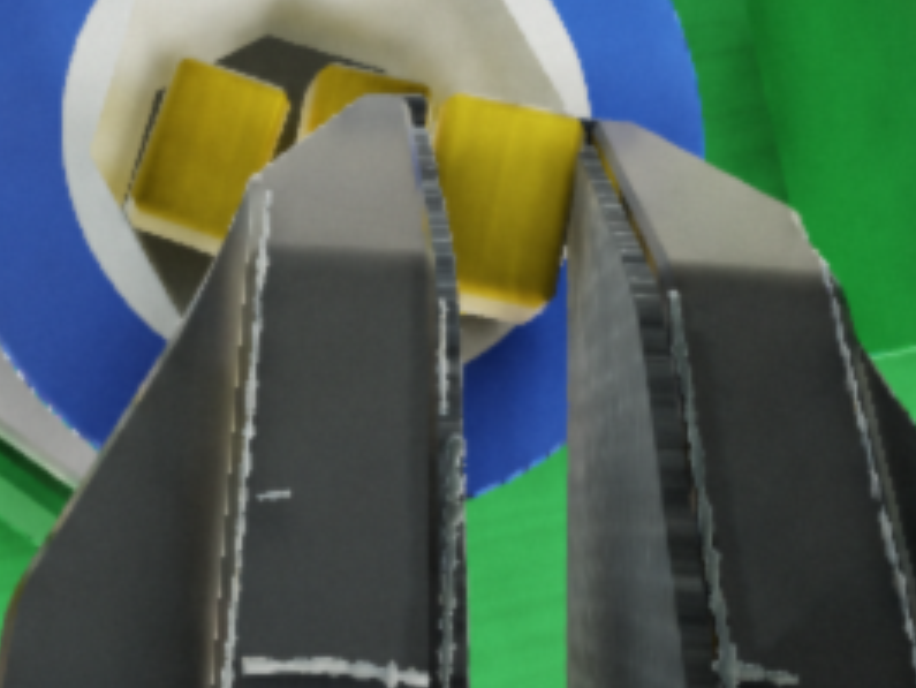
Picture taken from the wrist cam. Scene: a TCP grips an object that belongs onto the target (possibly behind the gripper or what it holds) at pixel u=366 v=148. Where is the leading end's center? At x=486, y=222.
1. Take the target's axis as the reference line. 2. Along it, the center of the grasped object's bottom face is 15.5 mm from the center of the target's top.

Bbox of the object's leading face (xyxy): [398, 116, 572, 330]
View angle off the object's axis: 11 deg
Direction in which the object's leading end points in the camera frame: [-0.02, 0.23, 0.97]
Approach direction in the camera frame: [-0.15, 0.21, 0.97]
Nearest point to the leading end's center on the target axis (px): x=409, y=96
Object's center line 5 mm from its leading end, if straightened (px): x=506, y=207
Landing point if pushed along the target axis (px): x=434, y=260

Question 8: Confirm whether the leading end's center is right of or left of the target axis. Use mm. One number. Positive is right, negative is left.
+4.4

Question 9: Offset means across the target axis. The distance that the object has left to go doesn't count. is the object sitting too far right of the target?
yes

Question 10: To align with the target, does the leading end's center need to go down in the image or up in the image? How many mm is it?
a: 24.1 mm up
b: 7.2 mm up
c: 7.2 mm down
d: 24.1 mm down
b

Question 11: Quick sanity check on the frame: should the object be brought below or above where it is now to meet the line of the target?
Above

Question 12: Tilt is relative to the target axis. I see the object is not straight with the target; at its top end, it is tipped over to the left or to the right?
It is tipped to the left.

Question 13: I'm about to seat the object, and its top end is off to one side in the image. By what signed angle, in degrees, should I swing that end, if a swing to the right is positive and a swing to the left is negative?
8°

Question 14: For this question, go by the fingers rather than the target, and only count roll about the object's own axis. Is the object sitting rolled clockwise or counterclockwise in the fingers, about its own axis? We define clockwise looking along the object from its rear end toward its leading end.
Clockwise

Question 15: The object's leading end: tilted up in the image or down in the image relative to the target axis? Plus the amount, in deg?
1 deg down
